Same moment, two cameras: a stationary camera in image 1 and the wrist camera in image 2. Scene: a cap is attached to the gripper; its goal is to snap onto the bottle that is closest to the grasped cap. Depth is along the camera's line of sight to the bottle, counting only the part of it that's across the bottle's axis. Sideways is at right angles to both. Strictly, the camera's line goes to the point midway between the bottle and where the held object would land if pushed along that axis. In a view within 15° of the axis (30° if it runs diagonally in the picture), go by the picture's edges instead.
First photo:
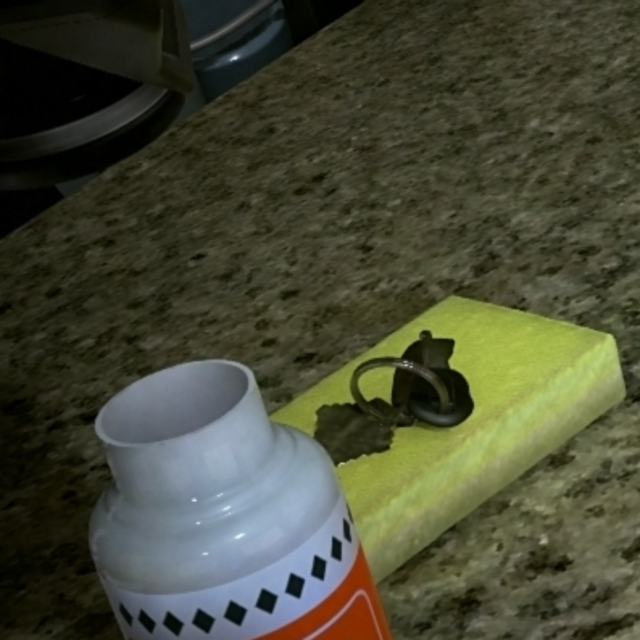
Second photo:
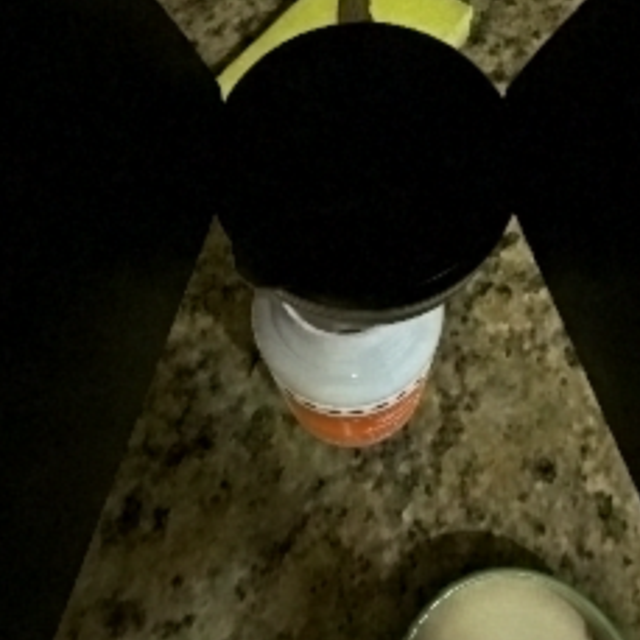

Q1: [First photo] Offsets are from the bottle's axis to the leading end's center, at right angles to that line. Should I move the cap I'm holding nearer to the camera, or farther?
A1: I should move it farther.
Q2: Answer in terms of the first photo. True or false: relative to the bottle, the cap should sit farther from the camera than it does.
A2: True
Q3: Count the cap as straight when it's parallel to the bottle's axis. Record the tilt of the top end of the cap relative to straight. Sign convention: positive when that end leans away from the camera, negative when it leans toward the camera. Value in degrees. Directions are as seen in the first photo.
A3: -6°
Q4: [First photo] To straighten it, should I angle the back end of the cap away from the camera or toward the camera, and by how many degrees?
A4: Away from the camera, 6 degrees
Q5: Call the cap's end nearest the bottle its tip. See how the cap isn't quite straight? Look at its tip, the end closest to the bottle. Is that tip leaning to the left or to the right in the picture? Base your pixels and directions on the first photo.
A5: Right
